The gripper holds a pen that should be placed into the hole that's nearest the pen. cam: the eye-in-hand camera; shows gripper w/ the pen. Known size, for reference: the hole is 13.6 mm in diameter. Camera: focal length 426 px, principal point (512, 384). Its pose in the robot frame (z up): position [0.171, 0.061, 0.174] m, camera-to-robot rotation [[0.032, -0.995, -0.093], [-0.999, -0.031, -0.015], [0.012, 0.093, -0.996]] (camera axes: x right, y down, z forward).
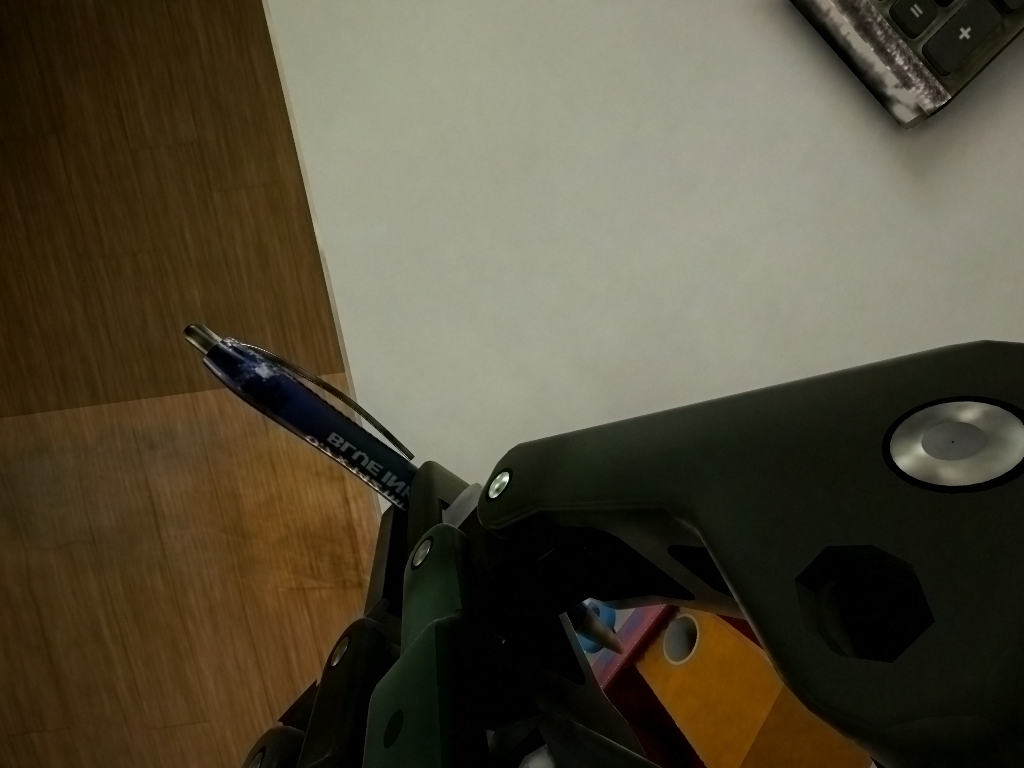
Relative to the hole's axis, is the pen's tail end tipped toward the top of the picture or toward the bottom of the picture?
Up

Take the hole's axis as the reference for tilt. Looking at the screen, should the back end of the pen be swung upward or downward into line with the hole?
downward

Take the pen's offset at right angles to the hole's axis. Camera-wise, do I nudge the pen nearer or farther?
farther

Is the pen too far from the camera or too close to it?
Too close to the camera, by 3 mm.

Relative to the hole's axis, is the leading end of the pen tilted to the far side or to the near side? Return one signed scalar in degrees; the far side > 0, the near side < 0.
8

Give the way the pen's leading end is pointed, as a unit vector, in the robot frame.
[-0.63, -0.77, -0.11]

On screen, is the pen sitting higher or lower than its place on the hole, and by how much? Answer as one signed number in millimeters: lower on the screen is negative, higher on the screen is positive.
-12 mm

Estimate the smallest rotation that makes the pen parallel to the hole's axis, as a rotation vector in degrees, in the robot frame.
[-5, 3, 6]

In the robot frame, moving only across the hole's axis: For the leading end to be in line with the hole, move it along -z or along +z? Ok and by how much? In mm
-z, 7 mm

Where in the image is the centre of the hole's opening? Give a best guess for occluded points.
(680, 638)

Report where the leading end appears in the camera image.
(623, 650)

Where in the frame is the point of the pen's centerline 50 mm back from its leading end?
(494, 553)

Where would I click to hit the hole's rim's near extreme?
(694, 646)

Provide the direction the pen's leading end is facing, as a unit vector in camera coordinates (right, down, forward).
[0.75, 0.64, 0.18]

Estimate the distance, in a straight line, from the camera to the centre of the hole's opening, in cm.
16.3 cm

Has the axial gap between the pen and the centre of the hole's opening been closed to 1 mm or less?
No

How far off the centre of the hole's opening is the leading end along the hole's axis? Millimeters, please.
17 mm

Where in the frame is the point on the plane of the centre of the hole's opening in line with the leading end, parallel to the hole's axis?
(669, 681)
